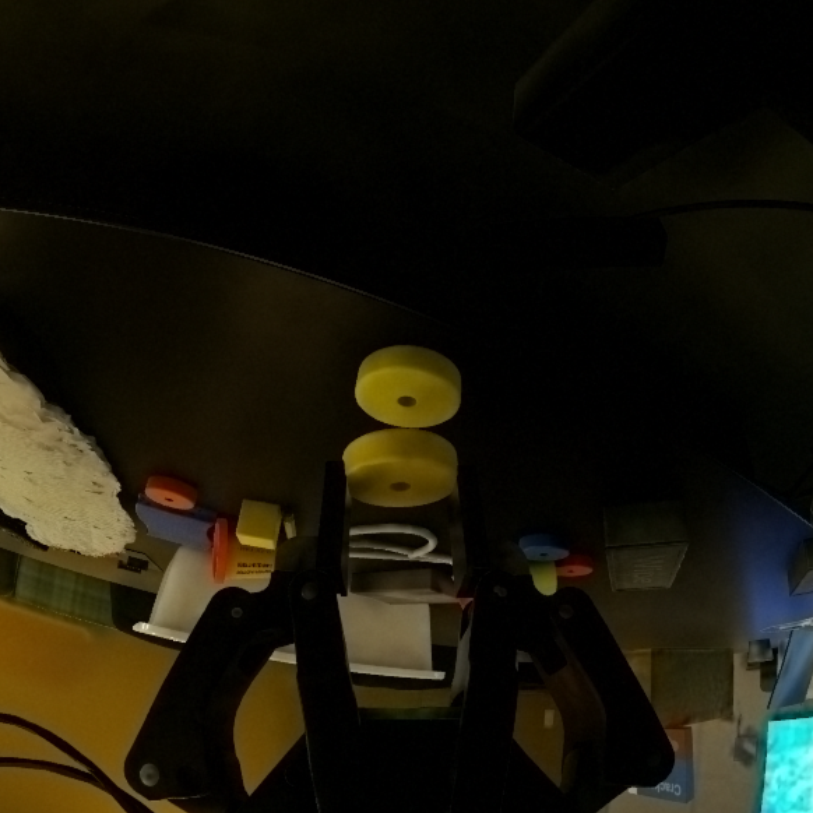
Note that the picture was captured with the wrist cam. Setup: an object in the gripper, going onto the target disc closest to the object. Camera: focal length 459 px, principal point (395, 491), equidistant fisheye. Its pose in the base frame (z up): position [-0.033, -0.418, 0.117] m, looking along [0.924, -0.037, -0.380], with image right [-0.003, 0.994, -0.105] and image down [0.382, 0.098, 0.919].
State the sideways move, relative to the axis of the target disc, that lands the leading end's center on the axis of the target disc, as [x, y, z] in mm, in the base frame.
[0.1, 0.4, 0.0]
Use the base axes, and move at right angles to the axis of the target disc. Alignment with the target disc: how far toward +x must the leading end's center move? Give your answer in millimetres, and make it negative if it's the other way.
+0.1
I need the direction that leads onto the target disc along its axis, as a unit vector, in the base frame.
[0.00, 0.00, -1.00]
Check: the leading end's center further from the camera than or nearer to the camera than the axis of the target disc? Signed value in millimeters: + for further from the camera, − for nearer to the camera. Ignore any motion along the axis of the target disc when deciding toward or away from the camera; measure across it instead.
-0.1
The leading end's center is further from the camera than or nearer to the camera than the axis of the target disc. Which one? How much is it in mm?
Nearer, 0.1 mm
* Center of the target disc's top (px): (407, 402)
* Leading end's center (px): (399, 455)
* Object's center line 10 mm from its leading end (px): (400, 484)
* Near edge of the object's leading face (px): (402, 426)
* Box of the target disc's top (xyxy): [354, 369, 460, 429]
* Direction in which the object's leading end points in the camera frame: [-0.02, -0.92, 0.40]
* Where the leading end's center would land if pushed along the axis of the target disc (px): (405, 401)
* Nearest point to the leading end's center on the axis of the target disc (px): (401, 456)
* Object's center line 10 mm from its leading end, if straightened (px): (396, 484)
